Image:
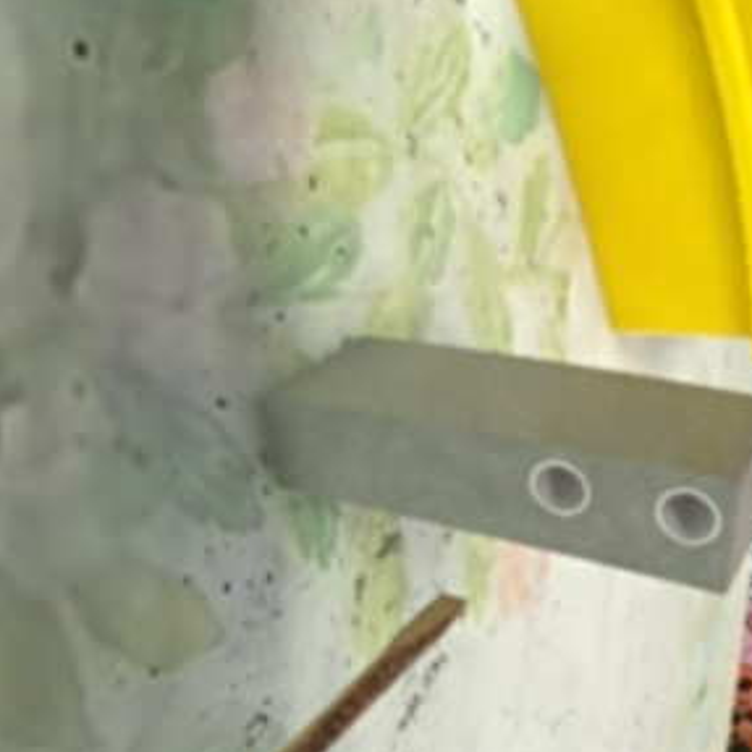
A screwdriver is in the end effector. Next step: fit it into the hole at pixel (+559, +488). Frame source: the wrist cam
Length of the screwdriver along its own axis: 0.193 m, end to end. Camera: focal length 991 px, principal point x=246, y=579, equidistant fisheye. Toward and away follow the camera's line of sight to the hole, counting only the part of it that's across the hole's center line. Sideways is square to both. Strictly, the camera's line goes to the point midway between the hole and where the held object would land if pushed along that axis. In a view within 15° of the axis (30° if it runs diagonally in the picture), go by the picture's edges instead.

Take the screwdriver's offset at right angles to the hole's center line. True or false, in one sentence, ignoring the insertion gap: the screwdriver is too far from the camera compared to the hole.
True, it is too far from the camera.

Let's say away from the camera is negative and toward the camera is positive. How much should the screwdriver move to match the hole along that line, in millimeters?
+9.4 mm

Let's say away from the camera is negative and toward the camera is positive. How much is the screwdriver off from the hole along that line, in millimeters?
-9.4 mm
